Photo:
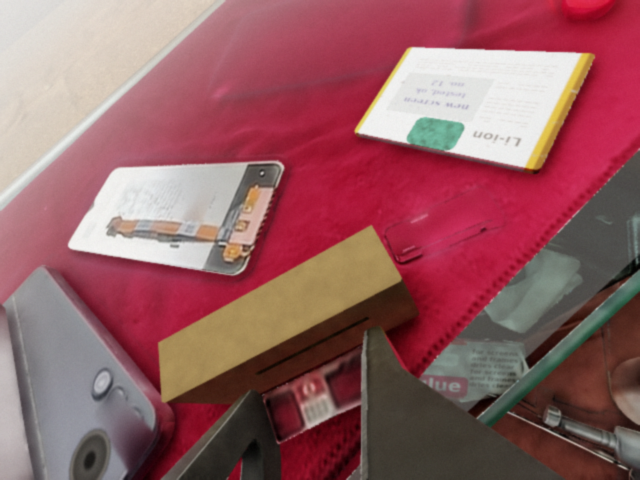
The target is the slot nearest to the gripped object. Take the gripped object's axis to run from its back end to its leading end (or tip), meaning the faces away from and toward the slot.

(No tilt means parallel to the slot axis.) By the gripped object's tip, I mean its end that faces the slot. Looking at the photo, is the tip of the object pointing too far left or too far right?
It's pointing too far left.
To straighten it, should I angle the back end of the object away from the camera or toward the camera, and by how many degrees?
Toward the camera, 10.3 degrees
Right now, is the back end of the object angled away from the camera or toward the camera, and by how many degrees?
Away from the camera, 10.3 degrees
